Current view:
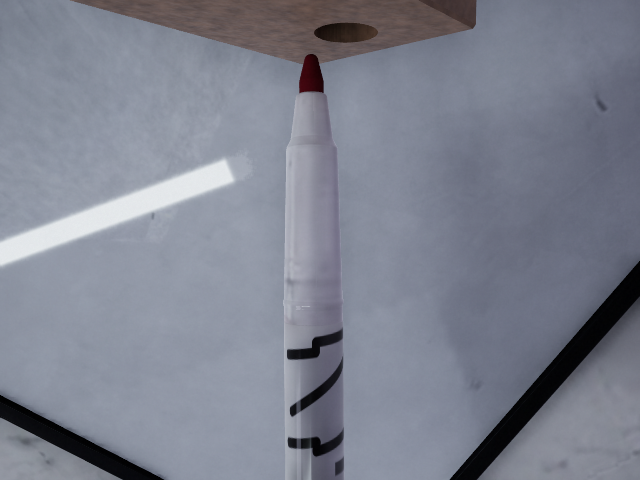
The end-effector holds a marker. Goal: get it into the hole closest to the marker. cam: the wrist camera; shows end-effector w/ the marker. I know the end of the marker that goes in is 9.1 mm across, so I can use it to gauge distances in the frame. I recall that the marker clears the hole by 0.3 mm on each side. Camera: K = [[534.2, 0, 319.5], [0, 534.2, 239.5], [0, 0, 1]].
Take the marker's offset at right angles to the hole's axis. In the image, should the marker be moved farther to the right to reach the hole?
Yes
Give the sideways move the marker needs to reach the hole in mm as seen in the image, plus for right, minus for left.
+5.3 mm
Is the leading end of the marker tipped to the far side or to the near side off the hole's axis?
Far side
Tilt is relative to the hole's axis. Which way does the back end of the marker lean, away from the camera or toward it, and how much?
Toward the camera, 4 degrees.
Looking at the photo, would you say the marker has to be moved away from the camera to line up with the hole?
No
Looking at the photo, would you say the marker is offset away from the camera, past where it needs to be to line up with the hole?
Yes
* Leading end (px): (311, 54)
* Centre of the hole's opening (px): (345, 33)
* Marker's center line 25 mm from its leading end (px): (312, 215)
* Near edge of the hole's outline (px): (347, 22)
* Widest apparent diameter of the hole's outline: 64 px
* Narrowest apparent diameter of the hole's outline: 20 px
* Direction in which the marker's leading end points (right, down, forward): [-0.01, -1.00, -0.01]
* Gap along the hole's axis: 2.8 mm
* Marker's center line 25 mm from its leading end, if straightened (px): (310, 215)
